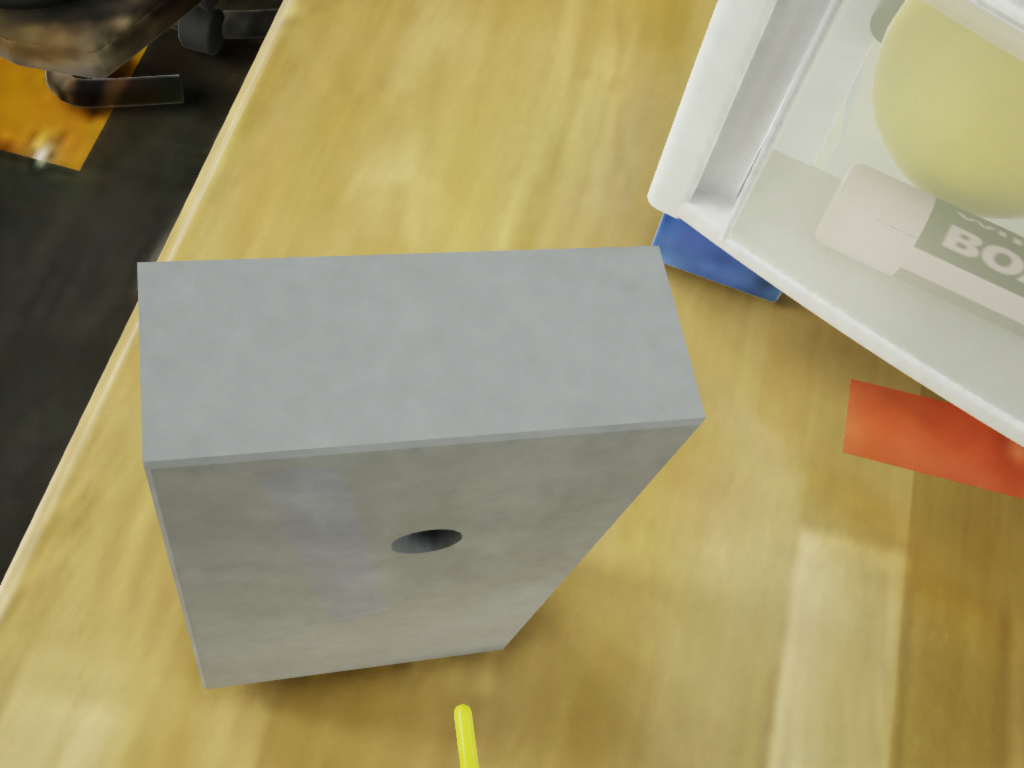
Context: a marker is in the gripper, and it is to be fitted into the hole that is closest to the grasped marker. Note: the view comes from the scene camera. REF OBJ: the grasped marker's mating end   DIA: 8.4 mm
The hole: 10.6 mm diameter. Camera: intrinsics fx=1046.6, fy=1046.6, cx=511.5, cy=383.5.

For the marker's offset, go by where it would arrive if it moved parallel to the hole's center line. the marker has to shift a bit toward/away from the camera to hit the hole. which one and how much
toward, 4.2 mm
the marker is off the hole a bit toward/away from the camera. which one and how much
away, 4.2 mm
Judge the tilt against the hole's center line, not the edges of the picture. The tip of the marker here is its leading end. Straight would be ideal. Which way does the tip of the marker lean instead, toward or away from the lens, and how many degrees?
Toward the lens, 7°
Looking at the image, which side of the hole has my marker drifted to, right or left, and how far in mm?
Right, 1.6 mm
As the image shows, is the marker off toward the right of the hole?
Yes
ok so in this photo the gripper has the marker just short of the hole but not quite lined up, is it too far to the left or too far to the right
too far to the right
